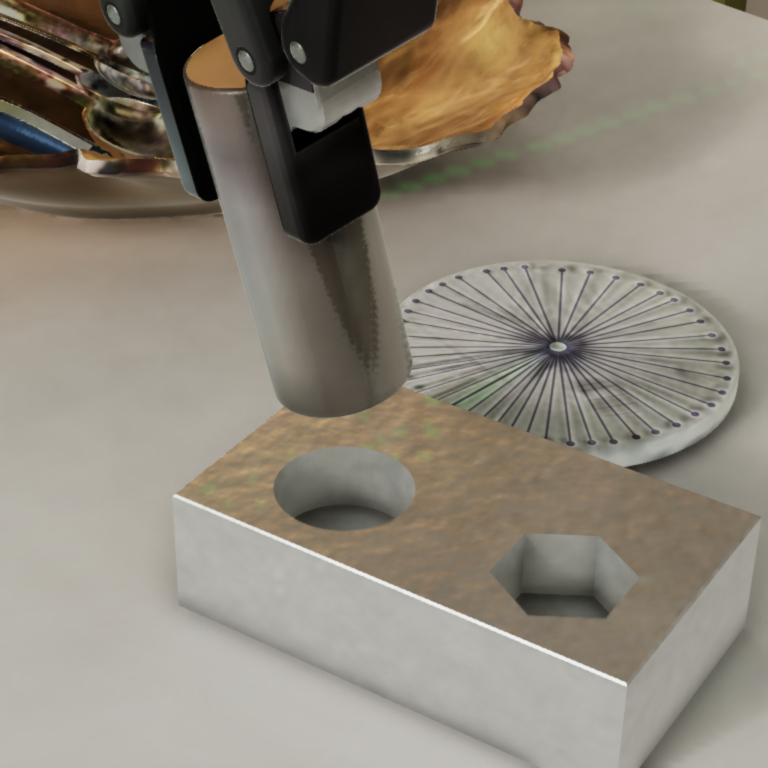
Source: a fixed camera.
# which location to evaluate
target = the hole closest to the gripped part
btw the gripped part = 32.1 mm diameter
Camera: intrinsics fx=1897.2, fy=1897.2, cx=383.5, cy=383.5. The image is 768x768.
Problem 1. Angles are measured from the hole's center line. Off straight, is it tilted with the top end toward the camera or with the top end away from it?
Top toward

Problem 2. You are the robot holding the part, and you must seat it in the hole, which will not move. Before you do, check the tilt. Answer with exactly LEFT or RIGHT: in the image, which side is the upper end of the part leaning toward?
LEFT
